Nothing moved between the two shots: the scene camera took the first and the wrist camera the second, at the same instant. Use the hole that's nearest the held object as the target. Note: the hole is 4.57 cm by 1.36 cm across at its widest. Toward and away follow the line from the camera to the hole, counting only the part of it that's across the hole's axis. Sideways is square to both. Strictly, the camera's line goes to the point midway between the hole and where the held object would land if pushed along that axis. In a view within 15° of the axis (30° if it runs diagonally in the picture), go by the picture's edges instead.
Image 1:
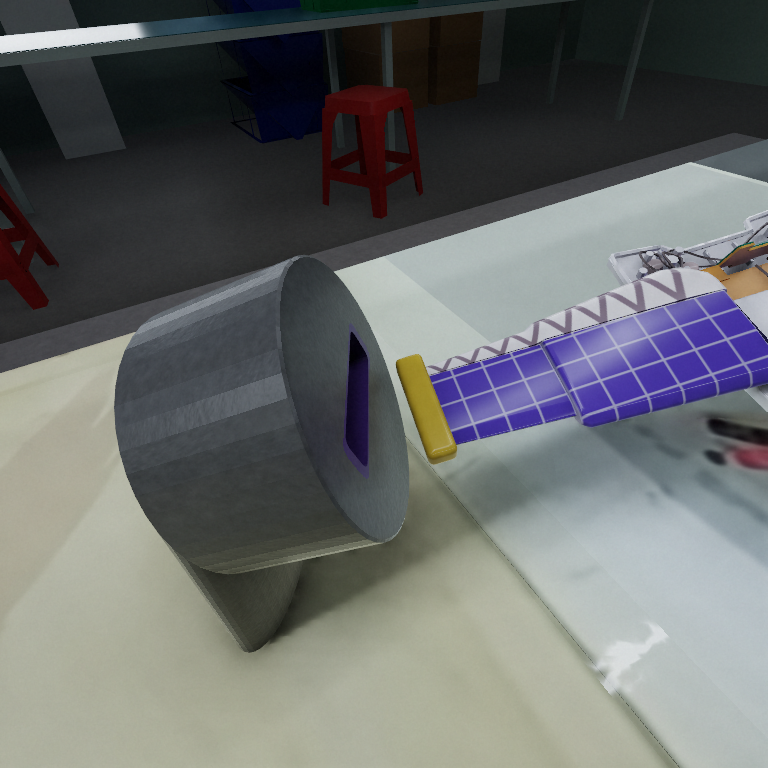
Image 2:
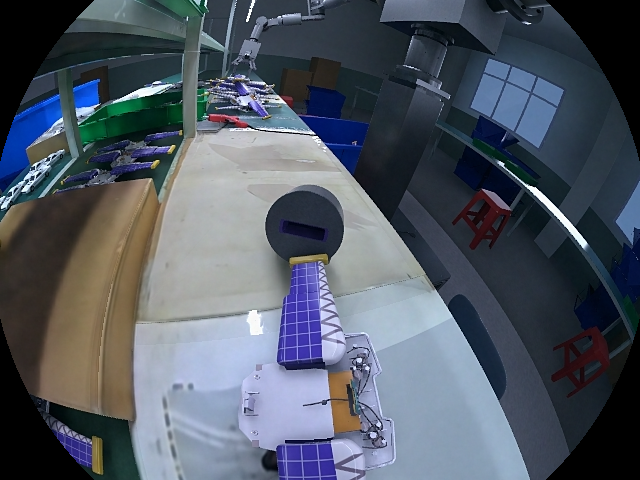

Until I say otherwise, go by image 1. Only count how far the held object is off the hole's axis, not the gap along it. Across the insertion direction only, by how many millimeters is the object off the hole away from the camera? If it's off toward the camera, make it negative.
+27 mm
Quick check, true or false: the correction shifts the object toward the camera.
True
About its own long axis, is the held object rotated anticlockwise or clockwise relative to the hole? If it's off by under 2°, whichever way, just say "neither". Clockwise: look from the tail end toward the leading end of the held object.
Anticlockwise
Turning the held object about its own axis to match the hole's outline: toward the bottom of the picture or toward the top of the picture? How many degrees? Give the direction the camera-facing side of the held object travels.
Up, 15.5°
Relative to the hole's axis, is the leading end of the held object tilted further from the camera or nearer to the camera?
Nearer
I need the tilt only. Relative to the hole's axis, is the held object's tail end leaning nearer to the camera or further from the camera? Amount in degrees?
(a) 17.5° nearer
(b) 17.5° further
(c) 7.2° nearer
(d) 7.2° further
b
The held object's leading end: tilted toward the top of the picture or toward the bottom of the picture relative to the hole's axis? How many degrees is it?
Down, 0.6°
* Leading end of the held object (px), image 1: (411, 411)
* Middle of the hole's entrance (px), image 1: (358, 393)
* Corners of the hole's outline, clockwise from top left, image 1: (350, 328), (368, 356), (367, 470), (345, 443)
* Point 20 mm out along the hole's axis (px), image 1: (421, 373)
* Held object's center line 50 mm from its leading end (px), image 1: (547, 368)
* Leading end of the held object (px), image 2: (308, 257)
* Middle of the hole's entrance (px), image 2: (303, 230)
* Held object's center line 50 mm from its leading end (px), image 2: (310, 293)
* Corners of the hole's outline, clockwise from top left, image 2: (283, 220), (325, 229), (323, 241), (281, 232)
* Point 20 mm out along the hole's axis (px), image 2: (299, 237)
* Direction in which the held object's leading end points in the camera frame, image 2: [-0.08, -0.58, 0.81]
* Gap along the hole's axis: 0.7 cm
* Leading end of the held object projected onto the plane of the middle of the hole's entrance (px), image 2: (309, 255)
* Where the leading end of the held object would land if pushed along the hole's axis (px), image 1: (391, 416)
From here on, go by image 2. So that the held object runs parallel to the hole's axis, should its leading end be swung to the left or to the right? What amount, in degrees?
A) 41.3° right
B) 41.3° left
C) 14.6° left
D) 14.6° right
D
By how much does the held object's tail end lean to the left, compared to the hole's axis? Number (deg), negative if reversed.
-14.6
